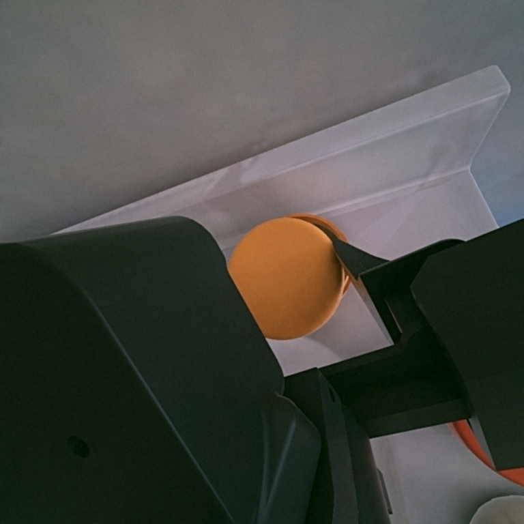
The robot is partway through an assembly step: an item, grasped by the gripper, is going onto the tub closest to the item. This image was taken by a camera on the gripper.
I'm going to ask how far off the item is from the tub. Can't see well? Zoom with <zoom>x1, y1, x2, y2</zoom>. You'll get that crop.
<zoom>200, 200, 430, 430</zoom>
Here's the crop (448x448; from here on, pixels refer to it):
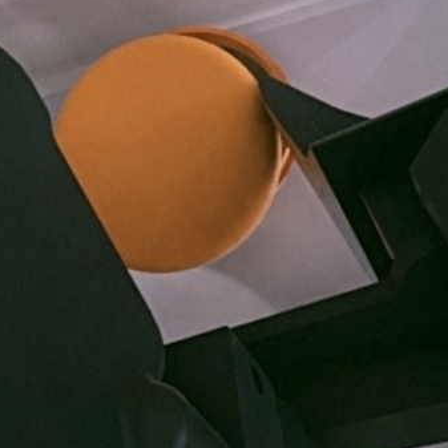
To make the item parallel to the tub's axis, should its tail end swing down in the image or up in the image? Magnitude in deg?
4° up
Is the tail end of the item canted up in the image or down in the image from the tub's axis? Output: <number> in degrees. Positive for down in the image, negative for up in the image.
4
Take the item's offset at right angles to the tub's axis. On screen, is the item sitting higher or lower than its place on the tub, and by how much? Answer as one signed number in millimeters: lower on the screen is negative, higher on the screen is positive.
-13 mm
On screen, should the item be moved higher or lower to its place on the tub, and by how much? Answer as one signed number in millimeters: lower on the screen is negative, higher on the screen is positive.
+13 mm
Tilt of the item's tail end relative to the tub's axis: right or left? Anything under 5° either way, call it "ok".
left
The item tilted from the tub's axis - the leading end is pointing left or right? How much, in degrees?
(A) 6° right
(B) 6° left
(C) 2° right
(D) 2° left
A
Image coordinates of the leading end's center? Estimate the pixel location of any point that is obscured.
(164, 153)
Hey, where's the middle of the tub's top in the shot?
(187, 117)
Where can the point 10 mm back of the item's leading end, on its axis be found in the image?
(152, 149)
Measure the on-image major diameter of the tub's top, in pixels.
201
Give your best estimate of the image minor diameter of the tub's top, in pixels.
186
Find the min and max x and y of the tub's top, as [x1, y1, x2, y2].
[94, 26, 292, 218]
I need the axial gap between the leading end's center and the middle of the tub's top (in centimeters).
0.7
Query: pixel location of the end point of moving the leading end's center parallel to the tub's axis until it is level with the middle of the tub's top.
(169, 158)
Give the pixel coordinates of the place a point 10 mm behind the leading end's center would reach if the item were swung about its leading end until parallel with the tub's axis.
(156, 146)
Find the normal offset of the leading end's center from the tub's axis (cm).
1.5
